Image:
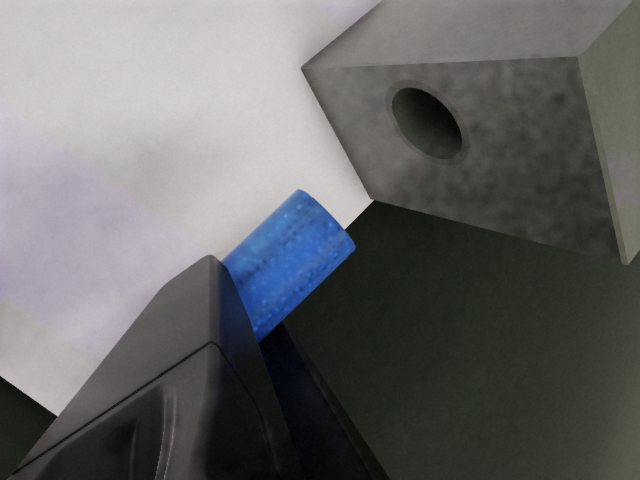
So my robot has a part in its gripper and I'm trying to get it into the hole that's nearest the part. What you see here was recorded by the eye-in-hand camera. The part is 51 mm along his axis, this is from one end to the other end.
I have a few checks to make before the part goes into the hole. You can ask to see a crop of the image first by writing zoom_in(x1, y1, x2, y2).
zoom_in(220, 0, 540, 320)
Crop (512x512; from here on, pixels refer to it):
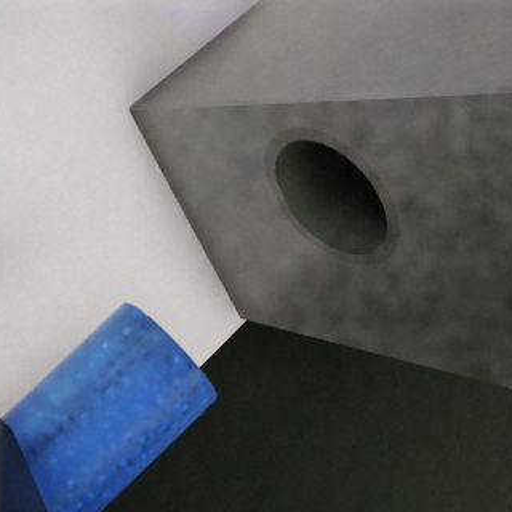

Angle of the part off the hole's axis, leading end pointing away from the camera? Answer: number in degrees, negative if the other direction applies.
-13
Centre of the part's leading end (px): (174, 346)
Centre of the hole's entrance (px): (329, 199)
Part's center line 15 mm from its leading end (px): (75, 441)
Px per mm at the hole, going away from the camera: 4.9
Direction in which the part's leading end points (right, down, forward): [0.72, -0.69, 0.09]
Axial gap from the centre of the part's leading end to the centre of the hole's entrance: 27.1 mm
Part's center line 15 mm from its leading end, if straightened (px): (77, 440)
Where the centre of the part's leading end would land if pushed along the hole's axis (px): (327, 198)
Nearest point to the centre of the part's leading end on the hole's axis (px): (175, 348)
